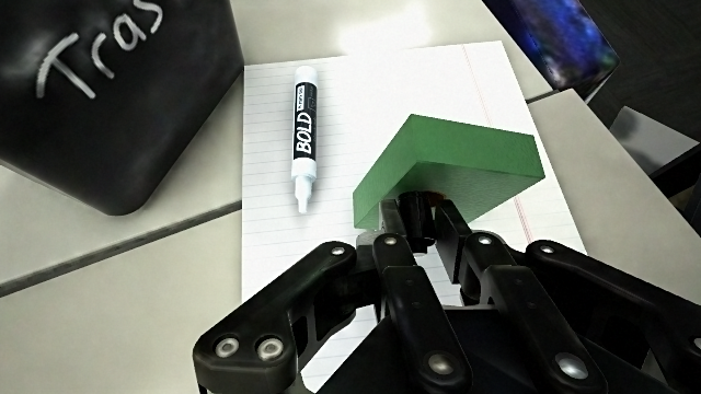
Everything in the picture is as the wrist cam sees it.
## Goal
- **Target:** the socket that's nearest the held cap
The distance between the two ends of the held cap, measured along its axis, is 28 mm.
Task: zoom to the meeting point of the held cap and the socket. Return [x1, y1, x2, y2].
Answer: [380, 150, 500, 270]
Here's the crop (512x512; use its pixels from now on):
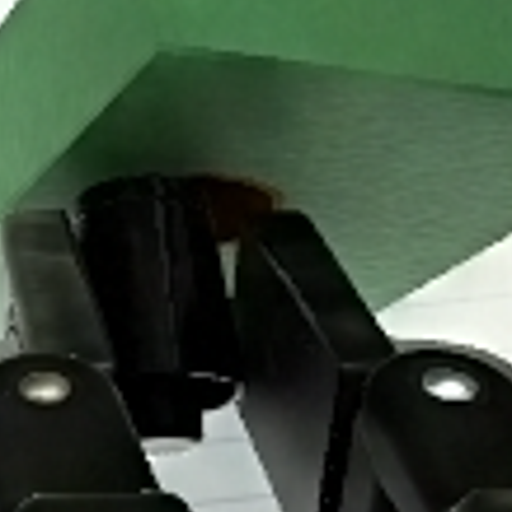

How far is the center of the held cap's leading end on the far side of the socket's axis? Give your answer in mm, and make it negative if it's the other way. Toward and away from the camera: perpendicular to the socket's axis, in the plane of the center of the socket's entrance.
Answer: -11.2

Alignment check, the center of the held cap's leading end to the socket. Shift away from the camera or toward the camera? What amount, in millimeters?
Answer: Away, 11.2 mm

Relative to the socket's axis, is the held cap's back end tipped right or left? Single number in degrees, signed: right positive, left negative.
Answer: -1.3
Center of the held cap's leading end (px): (139, 199)
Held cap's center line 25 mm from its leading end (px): (159, 417)
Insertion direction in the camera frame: [-0.03, -0.91, 0.41]
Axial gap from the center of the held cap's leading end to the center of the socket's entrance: 2.1 mm
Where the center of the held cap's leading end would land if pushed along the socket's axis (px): (137, 183)
